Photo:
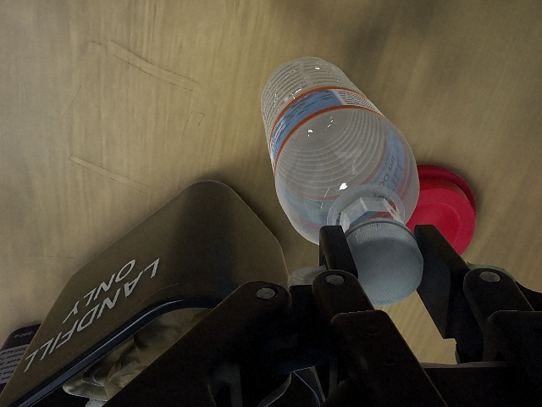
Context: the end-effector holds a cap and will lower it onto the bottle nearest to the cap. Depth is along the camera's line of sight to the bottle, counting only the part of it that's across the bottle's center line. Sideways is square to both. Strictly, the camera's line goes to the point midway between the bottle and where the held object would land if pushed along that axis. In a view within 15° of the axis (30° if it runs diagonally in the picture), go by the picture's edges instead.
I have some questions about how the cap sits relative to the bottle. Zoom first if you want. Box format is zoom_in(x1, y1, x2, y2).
zoom_in(290, 160, 450, 320)
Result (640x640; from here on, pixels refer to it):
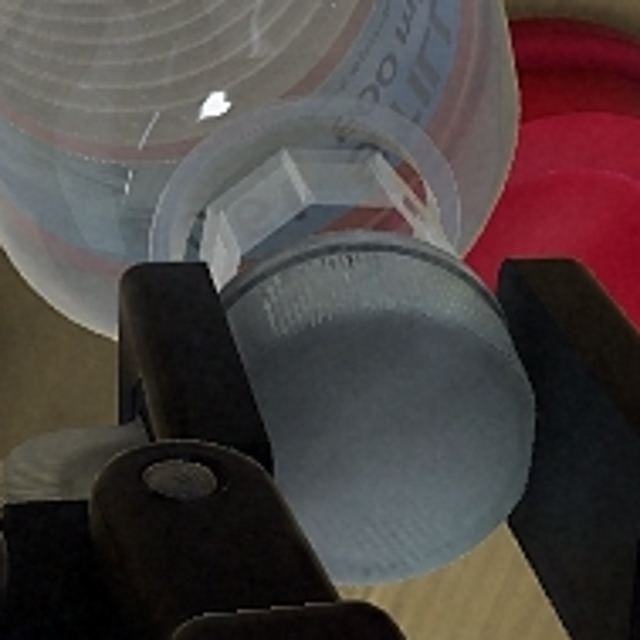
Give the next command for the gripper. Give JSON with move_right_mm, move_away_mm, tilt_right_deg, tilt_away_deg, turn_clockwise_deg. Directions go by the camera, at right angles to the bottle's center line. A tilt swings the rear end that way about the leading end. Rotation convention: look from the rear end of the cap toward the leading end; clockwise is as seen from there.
{"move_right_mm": 2.3, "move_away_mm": 0.0, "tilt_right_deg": 4, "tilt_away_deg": 4, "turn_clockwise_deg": 0}
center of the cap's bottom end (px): (345, 375)
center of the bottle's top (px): (335, 297)
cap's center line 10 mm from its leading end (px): (367, 439)
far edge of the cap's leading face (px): (406, 498)
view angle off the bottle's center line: 35°
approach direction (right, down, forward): [-0.07, -0.45, 0.89]
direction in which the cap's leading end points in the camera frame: [0.01, -0.43, 0.90]
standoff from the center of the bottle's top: 11.4 mm
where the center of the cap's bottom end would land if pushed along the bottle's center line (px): (312, 308)
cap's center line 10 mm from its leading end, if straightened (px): (377, 442)
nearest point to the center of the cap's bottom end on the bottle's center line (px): (369, 364)
